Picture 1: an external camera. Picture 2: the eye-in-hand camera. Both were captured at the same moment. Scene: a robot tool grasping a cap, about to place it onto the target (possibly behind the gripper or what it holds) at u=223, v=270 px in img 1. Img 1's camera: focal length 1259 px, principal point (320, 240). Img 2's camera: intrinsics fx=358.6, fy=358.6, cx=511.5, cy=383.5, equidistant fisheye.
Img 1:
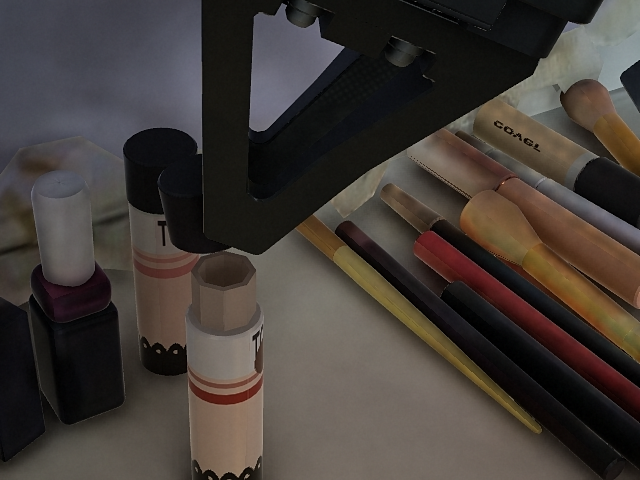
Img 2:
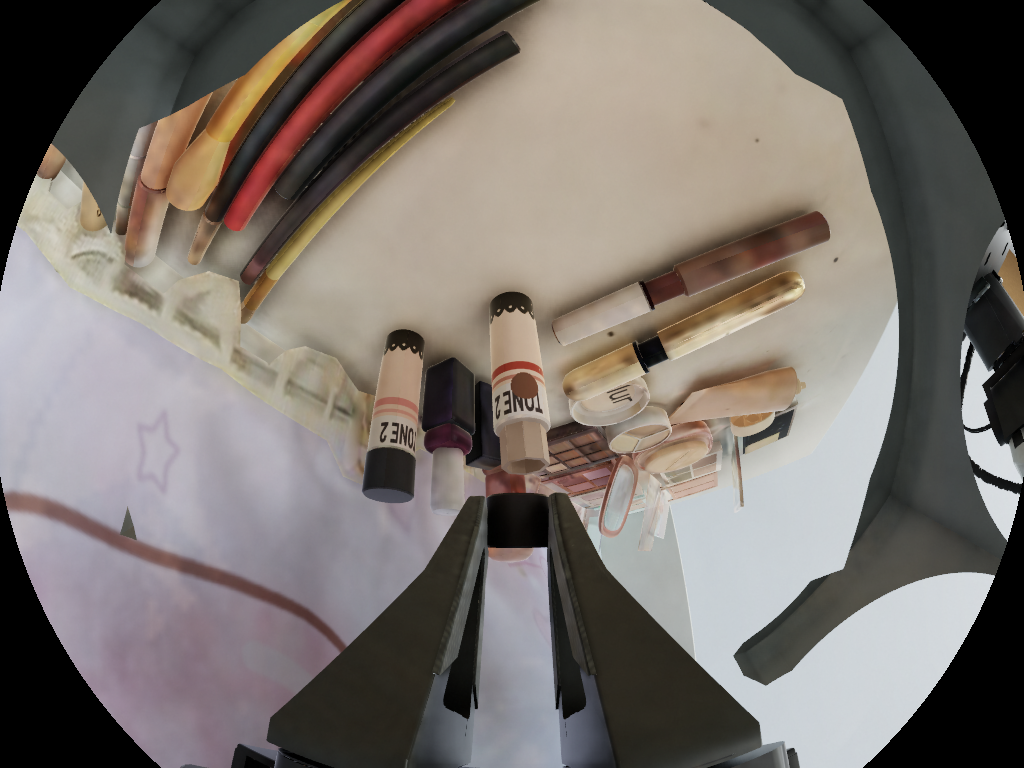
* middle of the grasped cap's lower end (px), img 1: (212, 231)
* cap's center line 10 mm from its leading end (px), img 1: (204, 195)
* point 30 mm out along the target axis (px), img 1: (221, 163)
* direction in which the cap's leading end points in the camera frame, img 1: [0.13, 0.83, 0.54]
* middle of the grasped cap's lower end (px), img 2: (517, 496)
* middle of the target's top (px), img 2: (525, 466)
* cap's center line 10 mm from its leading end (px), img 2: (518, 528)
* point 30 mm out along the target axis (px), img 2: (534, 561)
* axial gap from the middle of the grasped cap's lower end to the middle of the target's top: 9.0 mm
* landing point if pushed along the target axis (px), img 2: (515, 470)
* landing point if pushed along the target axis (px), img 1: (212, 262)
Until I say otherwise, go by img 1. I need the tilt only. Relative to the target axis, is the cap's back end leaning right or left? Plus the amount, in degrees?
9° left
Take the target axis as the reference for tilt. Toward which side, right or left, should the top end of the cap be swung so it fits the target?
right
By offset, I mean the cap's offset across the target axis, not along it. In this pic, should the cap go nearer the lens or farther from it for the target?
Nearer
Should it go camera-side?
Yes.
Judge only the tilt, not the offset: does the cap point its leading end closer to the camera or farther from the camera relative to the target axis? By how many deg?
4° closer
